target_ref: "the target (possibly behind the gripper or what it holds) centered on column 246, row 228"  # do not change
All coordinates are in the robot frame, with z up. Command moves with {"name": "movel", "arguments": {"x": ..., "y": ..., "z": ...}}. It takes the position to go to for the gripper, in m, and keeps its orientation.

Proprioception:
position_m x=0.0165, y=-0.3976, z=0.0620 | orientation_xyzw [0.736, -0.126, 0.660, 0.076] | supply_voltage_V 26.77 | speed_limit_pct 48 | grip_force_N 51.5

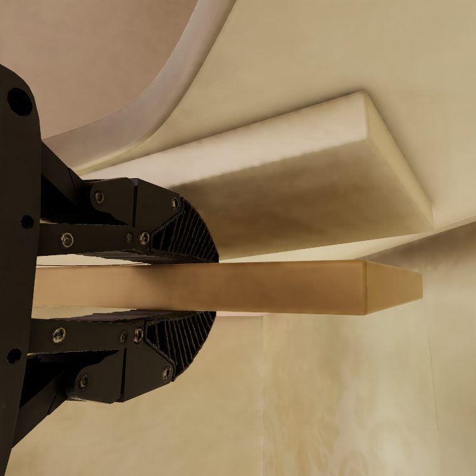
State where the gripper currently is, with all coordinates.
x=0.0165, y=-0.3976, z=0.0620
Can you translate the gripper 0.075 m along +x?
{"name": "movel", "arguments": {"x": 0.0915, "y": -0.3976, "z": 0.0620}}
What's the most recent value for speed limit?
48%
